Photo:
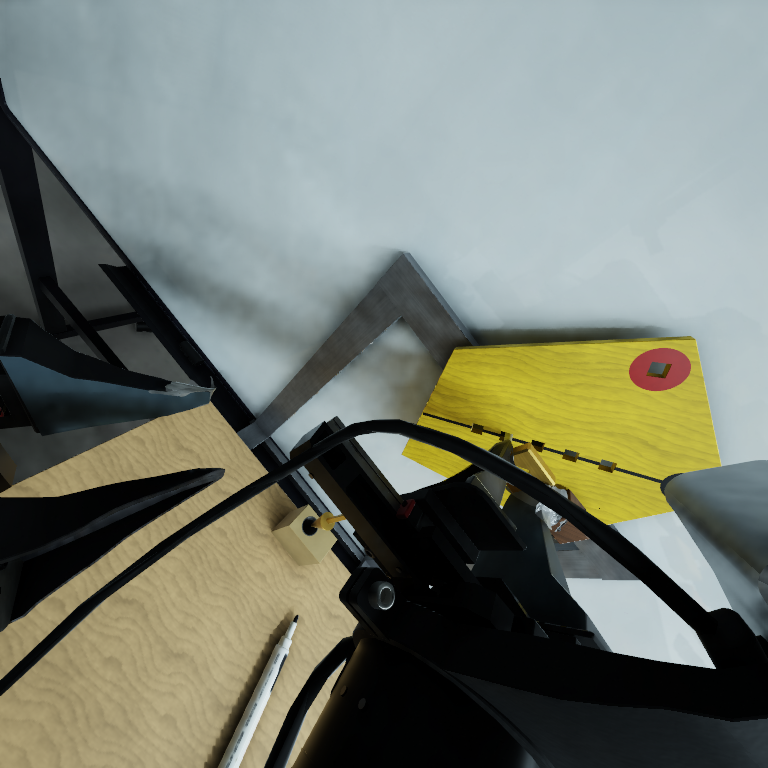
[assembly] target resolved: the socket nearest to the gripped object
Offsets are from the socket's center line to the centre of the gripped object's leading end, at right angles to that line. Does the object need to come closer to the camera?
No.

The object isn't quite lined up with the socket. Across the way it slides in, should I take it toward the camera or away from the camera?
away
